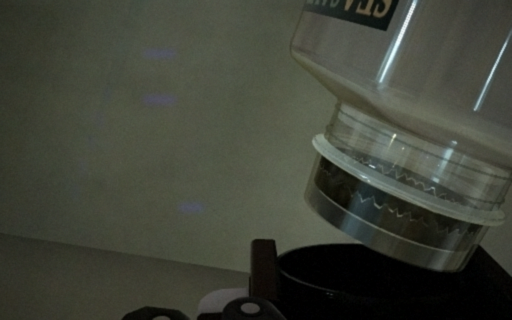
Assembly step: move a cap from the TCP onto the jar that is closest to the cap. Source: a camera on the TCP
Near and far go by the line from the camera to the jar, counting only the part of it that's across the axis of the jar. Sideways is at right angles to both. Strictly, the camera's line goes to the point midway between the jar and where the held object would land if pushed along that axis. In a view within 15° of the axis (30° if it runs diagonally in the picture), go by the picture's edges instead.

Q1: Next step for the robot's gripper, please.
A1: Tilt the cap's tail end 21 degrees left and 3 degrees away from the camera, pivoting on its leading end. Move the cap 1.6 mm left and 6.9 mm away from the camera. Then slide it straight on.
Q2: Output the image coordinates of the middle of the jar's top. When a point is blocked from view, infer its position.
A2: [382, 226]
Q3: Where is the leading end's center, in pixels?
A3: [371, 266]
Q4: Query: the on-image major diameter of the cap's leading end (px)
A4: 204 px
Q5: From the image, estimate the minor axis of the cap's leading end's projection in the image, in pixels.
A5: 54 px
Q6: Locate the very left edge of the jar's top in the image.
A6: [305, 190]
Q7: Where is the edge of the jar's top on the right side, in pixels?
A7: [466, 264]
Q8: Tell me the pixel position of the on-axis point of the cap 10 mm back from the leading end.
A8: [369, 301]
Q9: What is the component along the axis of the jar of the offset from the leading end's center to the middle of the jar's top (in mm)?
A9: 10.0 mm
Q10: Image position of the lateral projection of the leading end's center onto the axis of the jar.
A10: [369, 256]
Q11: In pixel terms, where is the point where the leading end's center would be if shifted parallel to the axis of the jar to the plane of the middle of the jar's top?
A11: [385, 234]
